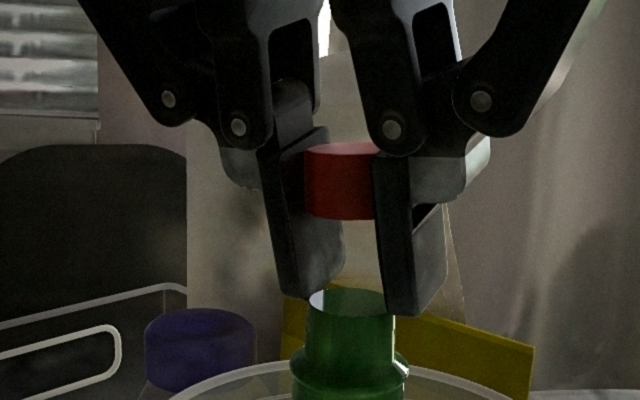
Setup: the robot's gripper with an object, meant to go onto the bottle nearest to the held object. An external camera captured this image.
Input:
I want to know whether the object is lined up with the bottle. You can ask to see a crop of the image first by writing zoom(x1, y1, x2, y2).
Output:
zoom(250, 150, 490, 390)
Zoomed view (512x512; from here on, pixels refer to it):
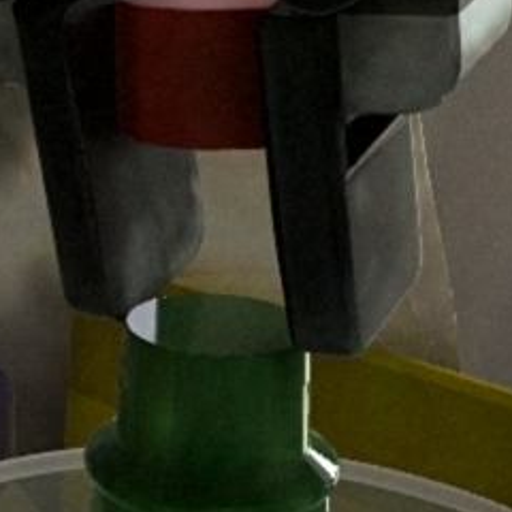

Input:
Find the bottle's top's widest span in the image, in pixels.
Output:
188 px

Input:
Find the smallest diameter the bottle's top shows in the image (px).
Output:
63 px

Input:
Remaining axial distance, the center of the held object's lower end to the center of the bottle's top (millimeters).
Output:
21.0 mm

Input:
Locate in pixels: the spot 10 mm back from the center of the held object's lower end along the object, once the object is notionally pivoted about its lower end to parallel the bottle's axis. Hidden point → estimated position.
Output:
(234, 35)

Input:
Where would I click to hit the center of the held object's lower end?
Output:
(229, 127)

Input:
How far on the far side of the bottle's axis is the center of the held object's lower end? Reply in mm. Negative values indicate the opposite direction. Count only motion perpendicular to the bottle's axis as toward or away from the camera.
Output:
3.1

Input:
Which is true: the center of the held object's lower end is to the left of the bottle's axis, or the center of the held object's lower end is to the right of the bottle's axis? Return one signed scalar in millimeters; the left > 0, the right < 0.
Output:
-0.1

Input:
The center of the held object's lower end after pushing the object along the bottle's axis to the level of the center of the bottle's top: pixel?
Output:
(219, 313)

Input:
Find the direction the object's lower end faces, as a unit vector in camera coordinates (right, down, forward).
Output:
[0.03, 0.98, 0.19]

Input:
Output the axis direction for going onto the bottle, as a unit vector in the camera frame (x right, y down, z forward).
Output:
[-0.04, 0.98, 0.21]

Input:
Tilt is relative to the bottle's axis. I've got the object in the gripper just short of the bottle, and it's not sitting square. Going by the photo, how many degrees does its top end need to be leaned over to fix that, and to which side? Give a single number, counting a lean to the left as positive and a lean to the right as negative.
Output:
-5°

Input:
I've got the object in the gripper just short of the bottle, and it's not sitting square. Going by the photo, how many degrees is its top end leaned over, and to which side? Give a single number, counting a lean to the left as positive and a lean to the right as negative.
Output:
5°
